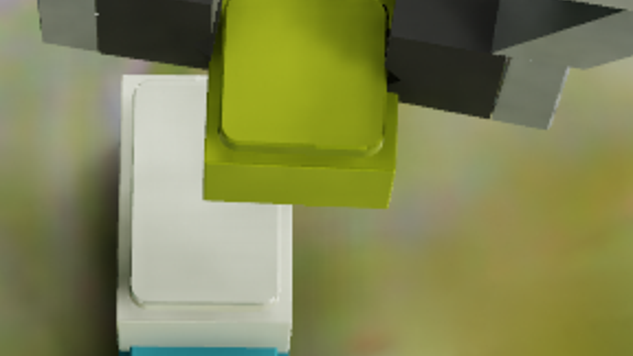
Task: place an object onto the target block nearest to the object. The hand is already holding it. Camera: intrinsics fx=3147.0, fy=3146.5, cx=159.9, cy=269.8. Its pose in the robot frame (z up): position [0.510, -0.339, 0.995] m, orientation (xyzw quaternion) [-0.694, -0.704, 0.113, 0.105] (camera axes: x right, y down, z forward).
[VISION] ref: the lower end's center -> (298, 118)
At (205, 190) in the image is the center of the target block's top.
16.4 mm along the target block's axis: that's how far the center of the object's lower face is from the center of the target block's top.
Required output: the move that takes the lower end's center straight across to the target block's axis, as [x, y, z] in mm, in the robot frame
[0.9, -7.9, 0.0]
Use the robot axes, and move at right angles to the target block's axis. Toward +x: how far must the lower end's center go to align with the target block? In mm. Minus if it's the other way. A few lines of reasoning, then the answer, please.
Move to the right ≈ -7.9 mm, along [0.04, 1.00, 0.00]
Move further from the camera ≈ -1.2 mm, along [-1.00, 0.04, 0.00]
x: -7.9 × 0.04 + -1.2 × -1.0 = 0.9 mm
So: 0.9
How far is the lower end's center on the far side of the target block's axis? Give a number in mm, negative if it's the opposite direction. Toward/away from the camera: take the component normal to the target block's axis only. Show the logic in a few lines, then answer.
Lower end at (298, 118), target block at (205, 190)
Gap along the axis ≈ 16.4 mm
Pushed straight on, it lands at (293, 182)
Its miss has a component of 12.2 px further from the camera
Scale that way ≈ 10.45 px/mm
Offset = 12.2 / 10.45 = 1.2 mm
So: 1.2
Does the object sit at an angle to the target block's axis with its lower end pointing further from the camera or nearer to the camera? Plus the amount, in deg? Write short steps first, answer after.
Lower end at (298, 118)
10 mm back along its center line: (303, 75)
If it were straight, that would be at (302, 76)
The difference has a component of 0.7 px further from the camera
At about 11.33 px/mm, that's 0.7 / 11.33 = 0.1 mm
Its top leans asin(0.1 / 10) = 1° that way, so its lower end points nearer to the camera
So: 1 degree nearer
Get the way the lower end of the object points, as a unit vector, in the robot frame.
[0.01, -0.01, -1.00]
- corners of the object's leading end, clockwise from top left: (210, 29), (393, 37), (388, 210), (202, 201)
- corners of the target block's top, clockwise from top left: (131, 77), (282, 78), (281, 306), (127, 304)
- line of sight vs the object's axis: 21 degrees
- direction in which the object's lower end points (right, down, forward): [0.00, 0.31, 0.95]
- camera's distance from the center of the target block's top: 28.4 cm
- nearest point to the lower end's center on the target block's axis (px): (206, 127)
